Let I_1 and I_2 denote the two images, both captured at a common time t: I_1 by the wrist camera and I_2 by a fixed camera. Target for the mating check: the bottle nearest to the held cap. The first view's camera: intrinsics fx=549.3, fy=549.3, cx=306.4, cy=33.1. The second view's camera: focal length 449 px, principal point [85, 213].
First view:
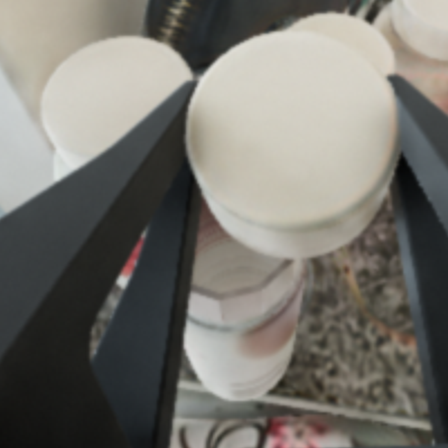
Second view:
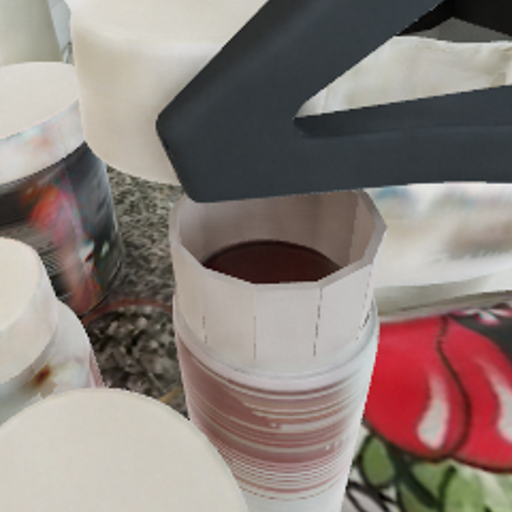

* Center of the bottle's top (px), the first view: [228, 217]
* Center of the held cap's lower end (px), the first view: [295, 162]
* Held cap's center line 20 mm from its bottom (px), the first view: [294, 122]
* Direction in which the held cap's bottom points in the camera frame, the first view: [0.00, 0.56, 0.83]
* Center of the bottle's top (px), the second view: [267, 217]
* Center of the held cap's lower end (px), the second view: [193, 127]
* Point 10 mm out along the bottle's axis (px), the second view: [268, 168]
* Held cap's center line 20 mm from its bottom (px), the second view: [200, 10]
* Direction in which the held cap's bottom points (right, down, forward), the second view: [0.10, 0.78, 0.62]
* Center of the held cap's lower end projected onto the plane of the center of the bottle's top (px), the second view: [199, 186]
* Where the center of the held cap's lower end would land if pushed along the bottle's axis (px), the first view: [293, 188]
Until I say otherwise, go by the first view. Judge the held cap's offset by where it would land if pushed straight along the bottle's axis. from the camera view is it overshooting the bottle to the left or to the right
to the right
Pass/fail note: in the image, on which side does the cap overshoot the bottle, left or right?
Right
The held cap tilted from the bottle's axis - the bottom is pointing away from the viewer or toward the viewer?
Away
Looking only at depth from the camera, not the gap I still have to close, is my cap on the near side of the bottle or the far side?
It's on the far side.
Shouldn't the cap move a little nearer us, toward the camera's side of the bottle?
Yes
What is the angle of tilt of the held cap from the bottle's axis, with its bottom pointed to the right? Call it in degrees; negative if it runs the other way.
3
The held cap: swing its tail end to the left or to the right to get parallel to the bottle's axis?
Right
